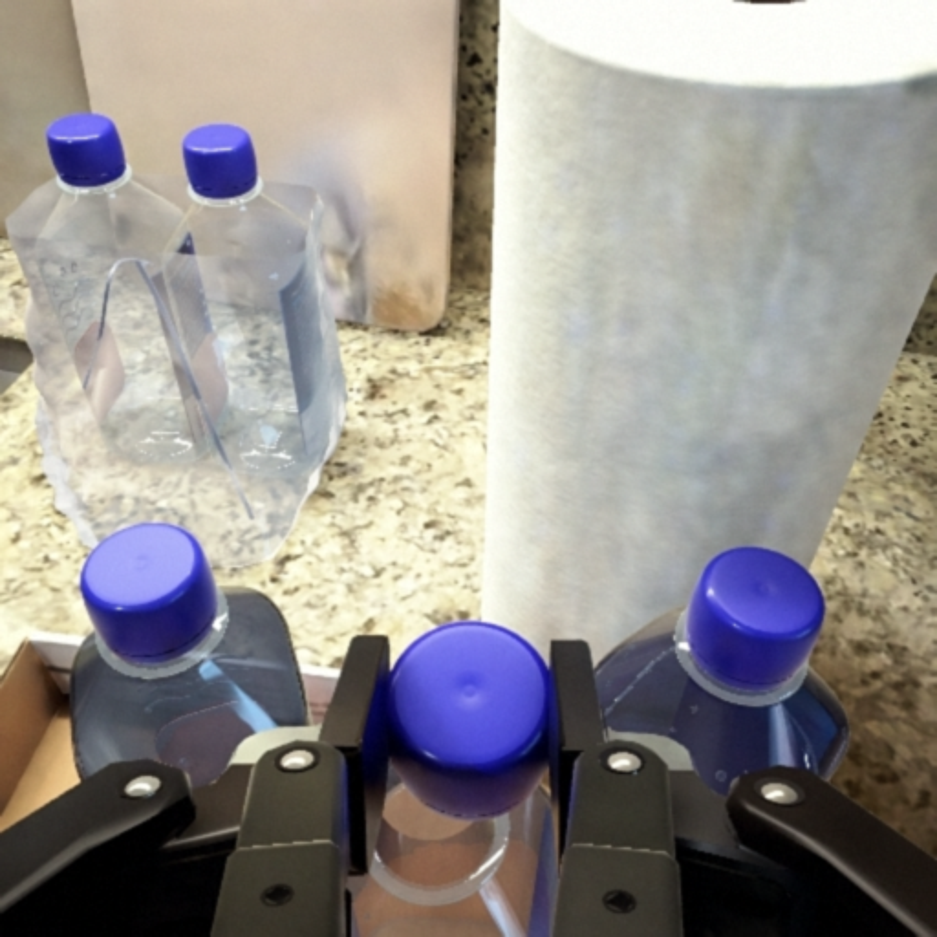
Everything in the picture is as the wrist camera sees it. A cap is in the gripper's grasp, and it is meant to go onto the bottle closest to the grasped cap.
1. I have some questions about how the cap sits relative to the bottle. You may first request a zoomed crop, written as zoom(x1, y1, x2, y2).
zoom(230, 557, 610, 937)
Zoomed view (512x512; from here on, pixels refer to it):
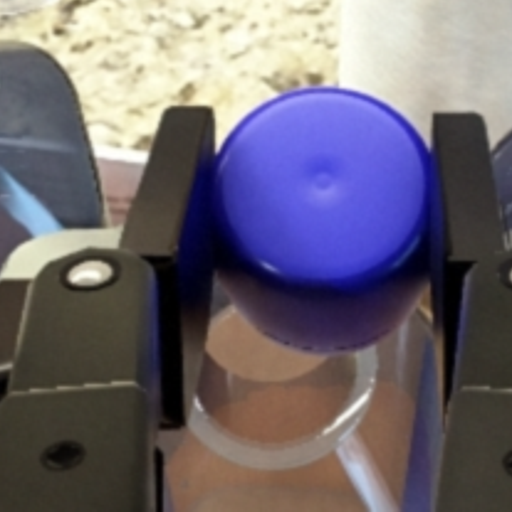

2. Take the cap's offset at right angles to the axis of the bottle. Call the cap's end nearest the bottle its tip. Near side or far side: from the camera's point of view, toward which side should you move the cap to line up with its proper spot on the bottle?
Far side

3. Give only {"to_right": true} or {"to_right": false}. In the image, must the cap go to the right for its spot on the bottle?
{"to_right": false}

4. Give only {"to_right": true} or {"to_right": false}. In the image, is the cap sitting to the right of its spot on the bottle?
{"to_right": true}

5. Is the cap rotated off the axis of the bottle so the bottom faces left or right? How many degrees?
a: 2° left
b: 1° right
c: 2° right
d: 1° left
c

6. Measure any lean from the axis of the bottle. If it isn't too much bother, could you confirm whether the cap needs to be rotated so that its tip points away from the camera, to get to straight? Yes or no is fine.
No

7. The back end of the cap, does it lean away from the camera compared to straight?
No

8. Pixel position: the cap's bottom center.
(325, 252)

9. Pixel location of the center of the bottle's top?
(271, 307)

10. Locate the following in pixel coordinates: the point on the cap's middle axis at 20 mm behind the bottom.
(323, 187)

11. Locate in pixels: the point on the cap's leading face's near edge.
(329, 359)

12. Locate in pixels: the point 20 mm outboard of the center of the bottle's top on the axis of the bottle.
(268, 240)

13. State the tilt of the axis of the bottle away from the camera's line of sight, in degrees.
26°

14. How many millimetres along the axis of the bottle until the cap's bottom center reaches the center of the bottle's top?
20.4 mm

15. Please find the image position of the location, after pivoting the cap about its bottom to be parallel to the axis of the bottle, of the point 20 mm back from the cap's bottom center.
(327, 173)

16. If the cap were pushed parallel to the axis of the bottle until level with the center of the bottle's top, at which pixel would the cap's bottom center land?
(324, 320)
